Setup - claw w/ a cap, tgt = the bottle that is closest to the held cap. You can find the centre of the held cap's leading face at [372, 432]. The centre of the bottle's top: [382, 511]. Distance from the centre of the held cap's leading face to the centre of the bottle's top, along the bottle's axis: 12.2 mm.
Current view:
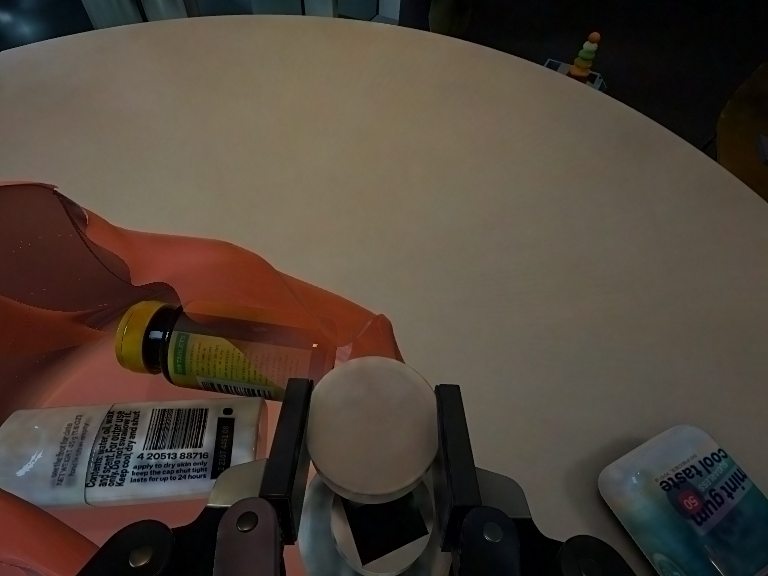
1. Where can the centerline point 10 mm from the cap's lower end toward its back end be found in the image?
[373, 421]
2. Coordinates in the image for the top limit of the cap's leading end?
[373, 372]
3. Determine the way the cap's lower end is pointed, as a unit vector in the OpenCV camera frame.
[-0.04, 0.59, 0.81]
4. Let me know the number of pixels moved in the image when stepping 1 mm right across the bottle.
3.3
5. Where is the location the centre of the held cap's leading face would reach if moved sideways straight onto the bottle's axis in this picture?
[384, 505]
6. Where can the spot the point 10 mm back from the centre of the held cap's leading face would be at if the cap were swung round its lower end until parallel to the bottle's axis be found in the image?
[373, 422]
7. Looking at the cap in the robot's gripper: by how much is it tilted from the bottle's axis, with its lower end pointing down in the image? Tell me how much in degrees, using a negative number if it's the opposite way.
1
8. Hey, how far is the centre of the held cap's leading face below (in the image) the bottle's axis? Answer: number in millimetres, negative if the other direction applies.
-19.8
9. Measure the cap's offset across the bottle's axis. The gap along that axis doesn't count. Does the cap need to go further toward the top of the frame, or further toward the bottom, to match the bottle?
Further toward the bottom
